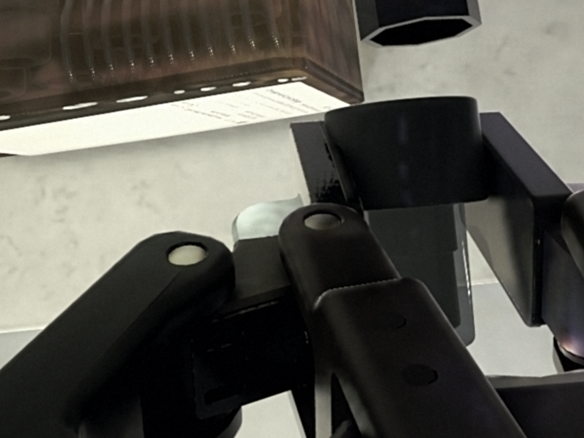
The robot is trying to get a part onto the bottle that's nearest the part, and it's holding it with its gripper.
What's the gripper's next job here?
Tilt the part's rear end 2° to the right and 4° nearer to the camera, pivoting on its leading end. Shift the part 5.4 mm to the right. Then guide it straight on.
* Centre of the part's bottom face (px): (399, 105)
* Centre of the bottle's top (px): (420, 32)
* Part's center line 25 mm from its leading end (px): (415, 253)
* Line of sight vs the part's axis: 85°
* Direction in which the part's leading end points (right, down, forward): [-0.08, -0.99, 0.13]
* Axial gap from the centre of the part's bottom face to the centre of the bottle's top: 12.0 mm
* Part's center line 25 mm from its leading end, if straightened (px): (421, 252)
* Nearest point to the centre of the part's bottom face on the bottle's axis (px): (430, 100)
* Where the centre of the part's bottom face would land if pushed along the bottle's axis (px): (389, 37)
